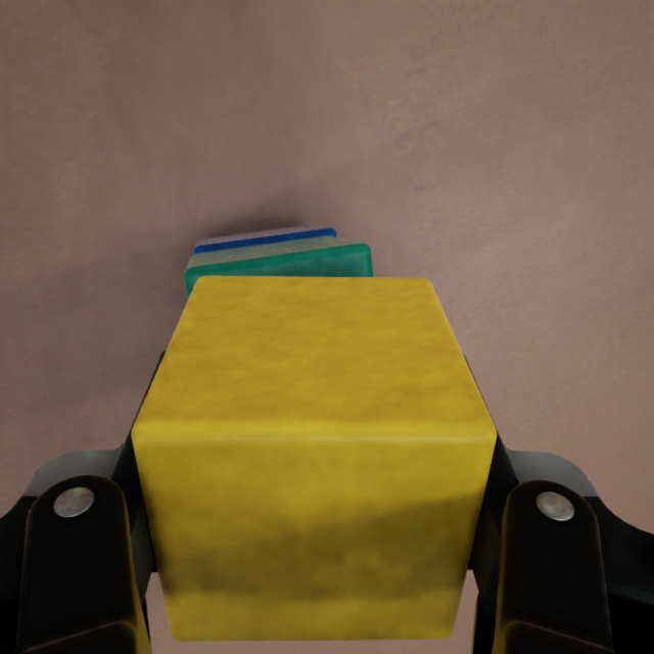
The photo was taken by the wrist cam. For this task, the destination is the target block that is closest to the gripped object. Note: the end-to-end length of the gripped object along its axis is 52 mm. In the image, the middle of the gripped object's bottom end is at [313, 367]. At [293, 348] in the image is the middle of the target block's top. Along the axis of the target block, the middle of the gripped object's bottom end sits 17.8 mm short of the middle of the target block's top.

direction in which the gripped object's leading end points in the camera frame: [-0.02, -0.49, 0.87]
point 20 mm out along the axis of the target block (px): [305, 368]

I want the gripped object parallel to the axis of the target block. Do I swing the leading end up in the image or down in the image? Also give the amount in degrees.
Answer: 18 degrees down

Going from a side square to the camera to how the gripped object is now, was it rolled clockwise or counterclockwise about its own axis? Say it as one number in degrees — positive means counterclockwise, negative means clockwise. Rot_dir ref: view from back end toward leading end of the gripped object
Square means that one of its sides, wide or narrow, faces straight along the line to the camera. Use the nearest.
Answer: -1

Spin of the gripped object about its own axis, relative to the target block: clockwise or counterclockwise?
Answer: clockwise
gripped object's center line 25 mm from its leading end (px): [313, 437]

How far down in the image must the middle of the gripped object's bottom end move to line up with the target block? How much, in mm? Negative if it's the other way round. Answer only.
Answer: 0
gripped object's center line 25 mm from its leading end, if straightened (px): [336, 402]
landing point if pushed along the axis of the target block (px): [301, 349]
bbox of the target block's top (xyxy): [183, 243, 389, 451]

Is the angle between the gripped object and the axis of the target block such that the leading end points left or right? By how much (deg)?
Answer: 10 degrees right

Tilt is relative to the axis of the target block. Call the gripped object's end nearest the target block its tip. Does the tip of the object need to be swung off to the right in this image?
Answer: No.
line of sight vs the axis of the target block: 16 degrees
